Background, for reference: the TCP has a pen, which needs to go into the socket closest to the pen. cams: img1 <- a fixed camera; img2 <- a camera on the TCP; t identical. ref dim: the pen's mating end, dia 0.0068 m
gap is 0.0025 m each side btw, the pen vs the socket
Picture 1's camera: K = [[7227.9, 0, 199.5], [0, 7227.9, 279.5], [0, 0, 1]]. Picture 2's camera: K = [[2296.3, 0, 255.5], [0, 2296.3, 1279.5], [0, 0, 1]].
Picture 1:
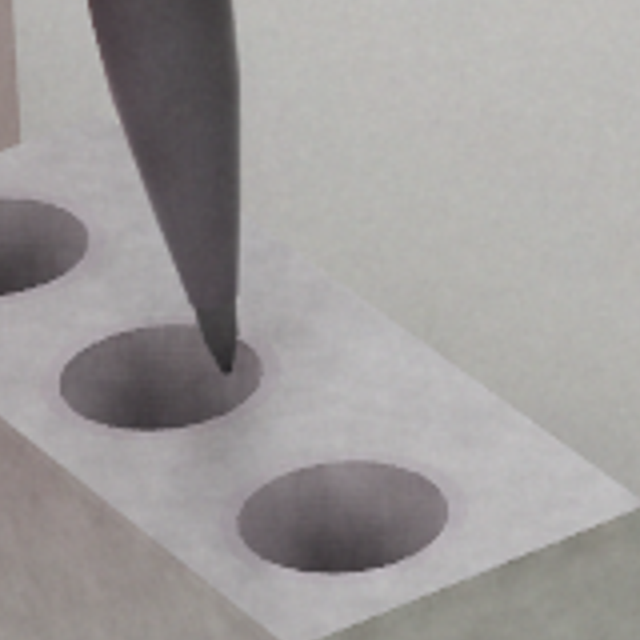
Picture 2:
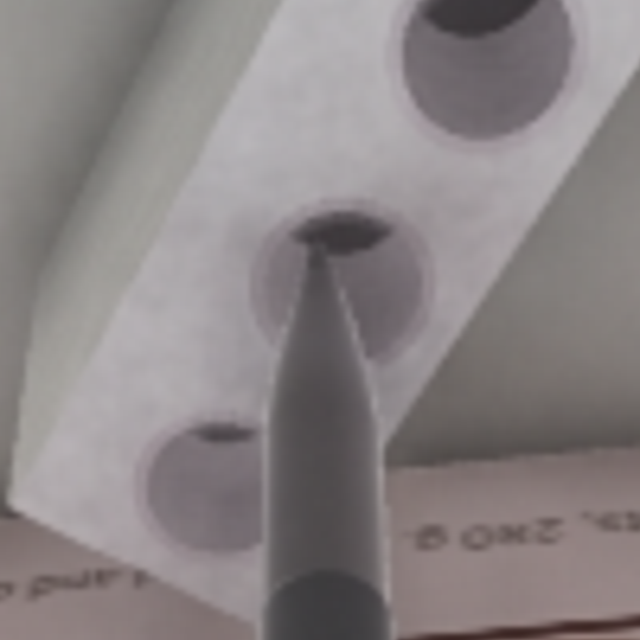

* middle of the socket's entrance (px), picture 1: (160, 377)
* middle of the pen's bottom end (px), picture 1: (226, 371)
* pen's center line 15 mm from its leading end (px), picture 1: (187, 144)
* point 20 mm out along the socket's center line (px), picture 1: (132, 75)
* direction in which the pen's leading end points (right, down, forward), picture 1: [0.15, 0.87, 0.47]
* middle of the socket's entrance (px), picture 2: (342, 288)
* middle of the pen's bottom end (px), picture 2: (317, 245)
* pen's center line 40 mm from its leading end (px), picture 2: (323, 607)
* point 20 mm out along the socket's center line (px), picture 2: (346, 436)
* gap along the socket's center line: 0.0 mm
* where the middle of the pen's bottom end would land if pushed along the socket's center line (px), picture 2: (317, 245)
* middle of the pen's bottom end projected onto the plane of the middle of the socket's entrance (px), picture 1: (226, 372)
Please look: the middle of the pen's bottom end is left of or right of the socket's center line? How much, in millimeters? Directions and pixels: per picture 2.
left, 1.8 mm
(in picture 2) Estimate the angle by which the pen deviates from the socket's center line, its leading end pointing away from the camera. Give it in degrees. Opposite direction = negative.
-4.6
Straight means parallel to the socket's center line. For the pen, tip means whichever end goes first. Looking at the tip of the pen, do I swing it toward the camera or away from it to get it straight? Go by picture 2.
Away
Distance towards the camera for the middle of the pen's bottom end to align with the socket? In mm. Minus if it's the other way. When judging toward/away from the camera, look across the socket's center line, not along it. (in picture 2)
-3.4
